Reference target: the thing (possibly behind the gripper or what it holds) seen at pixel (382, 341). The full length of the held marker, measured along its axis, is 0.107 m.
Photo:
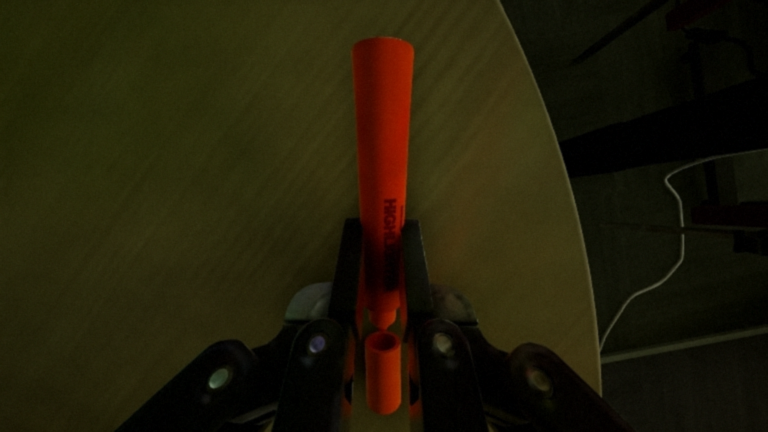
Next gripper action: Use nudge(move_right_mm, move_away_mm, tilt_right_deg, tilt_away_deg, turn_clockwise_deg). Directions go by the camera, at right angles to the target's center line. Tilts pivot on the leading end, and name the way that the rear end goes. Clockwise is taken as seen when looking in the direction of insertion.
nudge(0.1, -0.4, -1, 15, 0)
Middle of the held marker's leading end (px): (382, 332)
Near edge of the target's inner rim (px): (382, 350)
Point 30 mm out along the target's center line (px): (381, 275)
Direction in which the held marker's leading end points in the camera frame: [0.00, 0.95, 0.32]
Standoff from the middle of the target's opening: 4.0 mm
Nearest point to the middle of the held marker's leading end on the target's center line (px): (382, 332)
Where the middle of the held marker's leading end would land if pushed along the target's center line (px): (382, 340)
